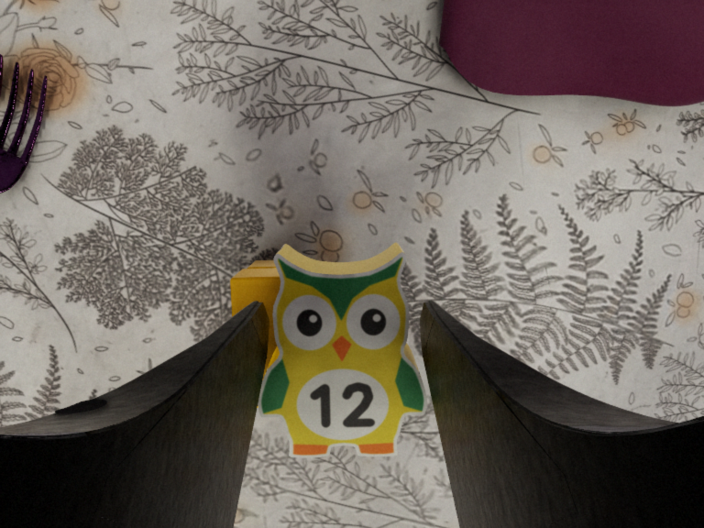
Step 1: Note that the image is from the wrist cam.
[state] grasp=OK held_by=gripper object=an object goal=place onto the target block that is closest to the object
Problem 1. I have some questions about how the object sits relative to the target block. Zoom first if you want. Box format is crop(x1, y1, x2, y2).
crop(140, 118, 550, 528)
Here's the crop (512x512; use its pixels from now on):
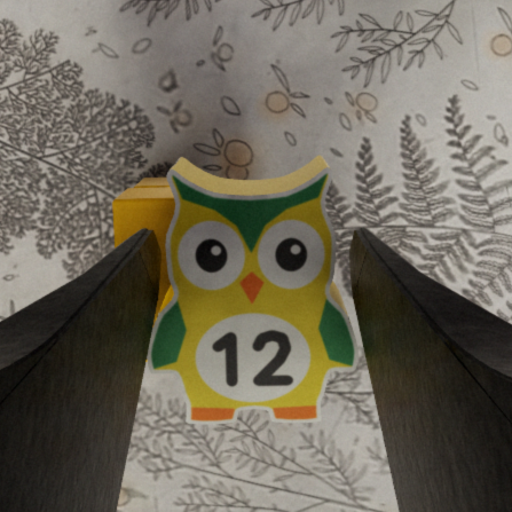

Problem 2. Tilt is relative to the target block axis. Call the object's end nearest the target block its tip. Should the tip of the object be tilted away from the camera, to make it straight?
Yes

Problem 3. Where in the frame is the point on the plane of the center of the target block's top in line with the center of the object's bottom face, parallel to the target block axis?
(251, 268)

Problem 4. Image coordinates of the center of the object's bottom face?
(252, 275)

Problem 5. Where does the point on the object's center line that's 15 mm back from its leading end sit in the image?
(251, 296)

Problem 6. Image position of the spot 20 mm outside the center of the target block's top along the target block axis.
(152, 304)

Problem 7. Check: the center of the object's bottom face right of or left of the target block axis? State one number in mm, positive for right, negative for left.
+26

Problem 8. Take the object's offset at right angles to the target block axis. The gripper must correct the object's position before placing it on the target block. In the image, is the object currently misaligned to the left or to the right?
To the right

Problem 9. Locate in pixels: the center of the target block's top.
(161, 281)

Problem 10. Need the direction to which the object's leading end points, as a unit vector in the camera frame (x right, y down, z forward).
[-0.01, -0.21, 0.98]

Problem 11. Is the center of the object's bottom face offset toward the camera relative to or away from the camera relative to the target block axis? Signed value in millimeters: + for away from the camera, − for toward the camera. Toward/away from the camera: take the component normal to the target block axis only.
-6

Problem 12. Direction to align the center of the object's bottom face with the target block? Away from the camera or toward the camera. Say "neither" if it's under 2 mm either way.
away

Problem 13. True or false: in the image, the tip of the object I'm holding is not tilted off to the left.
True

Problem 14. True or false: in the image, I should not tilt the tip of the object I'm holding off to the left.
False
